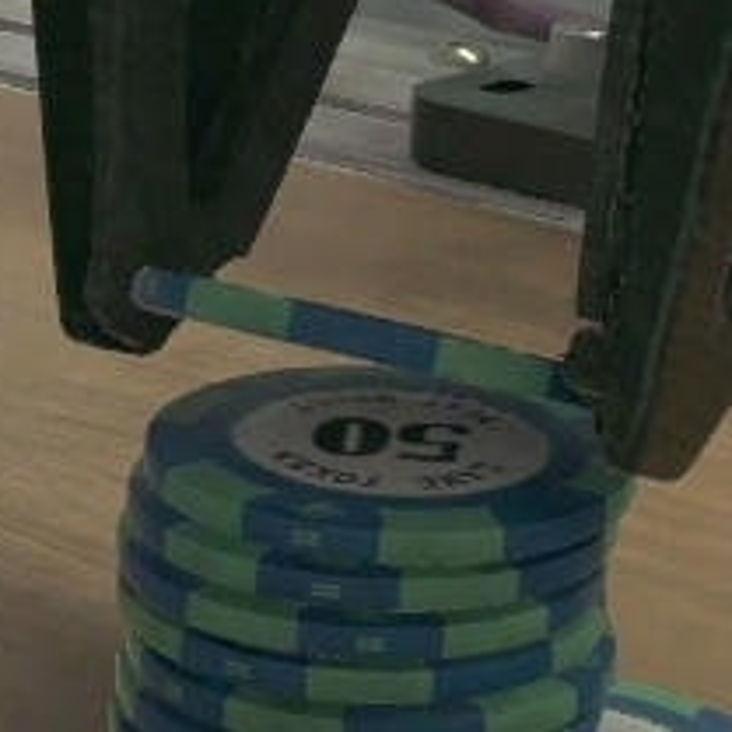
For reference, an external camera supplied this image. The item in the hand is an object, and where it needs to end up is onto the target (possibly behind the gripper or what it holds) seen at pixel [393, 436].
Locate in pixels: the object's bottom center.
(378, 363)

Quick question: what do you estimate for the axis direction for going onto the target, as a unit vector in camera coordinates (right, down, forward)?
[-0.09, 0.94, 0.33]

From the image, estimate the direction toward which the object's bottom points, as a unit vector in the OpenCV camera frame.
[-0.23, 0.97, 0.01]

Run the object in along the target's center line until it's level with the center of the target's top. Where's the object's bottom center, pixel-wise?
(372, 449)

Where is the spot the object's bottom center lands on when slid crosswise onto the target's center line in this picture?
(399, 351)

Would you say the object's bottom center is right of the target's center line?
no

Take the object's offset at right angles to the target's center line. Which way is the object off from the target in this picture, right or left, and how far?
Left, 1.6 mm

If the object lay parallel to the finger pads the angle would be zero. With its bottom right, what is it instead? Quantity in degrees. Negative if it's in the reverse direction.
0.5

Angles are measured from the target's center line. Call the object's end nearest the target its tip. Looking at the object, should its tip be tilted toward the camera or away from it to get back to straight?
away

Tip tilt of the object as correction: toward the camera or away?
As correction, the tip should be tilted 17.9° away from the camera.

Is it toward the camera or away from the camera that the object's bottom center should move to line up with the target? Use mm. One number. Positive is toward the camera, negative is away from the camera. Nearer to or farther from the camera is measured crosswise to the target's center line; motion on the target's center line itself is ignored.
-3.4

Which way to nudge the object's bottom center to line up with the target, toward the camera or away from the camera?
away

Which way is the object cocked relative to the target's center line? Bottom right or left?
left

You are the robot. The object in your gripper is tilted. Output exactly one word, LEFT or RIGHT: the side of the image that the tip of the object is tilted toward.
LEFT
